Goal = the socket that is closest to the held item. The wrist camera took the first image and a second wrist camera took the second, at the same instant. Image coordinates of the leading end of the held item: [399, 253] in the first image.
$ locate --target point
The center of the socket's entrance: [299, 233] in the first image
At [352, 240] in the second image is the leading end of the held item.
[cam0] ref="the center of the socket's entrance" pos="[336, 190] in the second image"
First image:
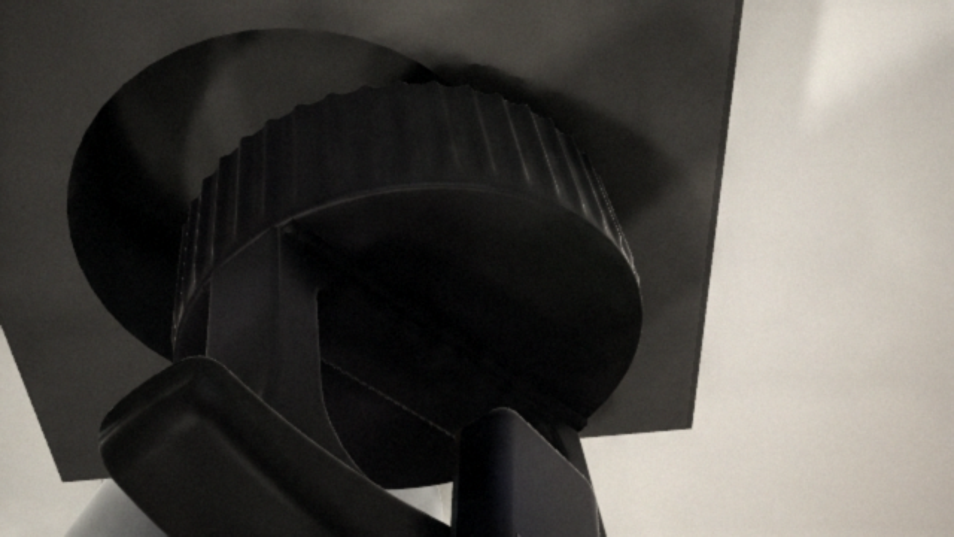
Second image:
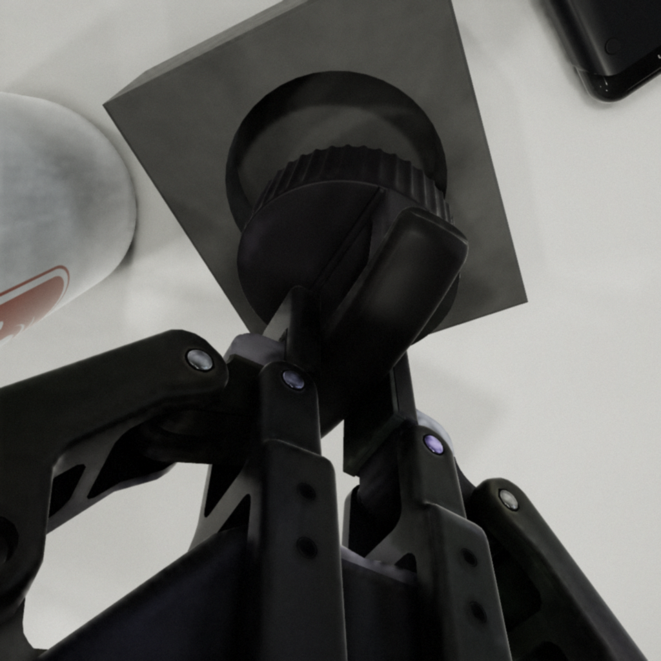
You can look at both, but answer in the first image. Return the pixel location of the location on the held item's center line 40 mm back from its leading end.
[430, 461]
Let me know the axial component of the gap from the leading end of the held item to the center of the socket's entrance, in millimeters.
5.9 mm
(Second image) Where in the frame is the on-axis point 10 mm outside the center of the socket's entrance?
[336, 202]
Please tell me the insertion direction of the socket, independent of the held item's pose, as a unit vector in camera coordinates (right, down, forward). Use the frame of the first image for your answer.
[-0.08, -0.61, 0.79]
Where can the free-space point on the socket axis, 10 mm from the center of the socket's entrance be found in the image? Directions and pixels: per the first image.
[296, 271]
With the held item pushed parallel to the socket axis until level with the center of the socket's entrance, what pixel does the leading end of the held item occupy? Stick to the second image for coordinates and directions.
[351, 232]
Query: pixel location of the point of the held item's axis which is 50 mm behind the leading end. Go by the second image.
[335, 345]
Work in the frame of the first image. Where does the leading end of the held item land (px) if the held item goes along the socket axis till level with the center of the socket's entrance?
[398, 231]
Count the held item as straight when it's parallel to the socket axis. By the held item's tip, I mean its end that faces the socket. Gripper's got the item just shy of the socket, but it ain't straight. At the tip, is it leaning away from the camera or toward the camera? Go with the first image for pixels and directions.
Toward
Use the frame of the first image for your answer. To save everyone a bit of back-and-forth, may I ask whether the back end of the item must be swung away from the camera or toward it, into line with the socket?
Toward
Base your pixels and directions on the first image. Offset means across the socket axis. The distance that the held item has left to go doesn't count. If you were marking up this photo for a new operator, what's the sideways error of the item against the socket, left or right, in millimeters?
Right, 16.2 mm
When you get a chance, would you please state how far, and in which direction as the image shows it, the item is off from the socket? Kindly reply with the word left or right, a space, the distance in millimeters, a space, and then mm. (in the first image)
right 16.2 mm
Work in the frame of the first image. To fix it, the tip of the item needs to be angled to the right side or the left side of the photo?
It needs to be angled to the right side.
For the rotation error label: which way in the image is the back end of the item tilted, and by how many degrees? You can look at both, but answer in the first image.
Right, 5°
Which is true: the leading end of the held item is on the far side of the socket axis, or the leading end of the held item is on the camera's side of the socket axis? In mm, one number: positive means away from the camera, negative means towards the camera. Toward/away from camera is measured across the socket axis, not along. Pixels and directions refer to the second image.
15.6
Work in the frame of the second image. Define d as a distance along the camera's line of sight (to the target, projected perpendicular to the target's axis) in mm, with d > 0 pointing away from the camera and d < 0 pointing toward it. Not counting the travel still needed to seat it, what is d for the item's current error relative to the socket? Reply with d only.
15.6
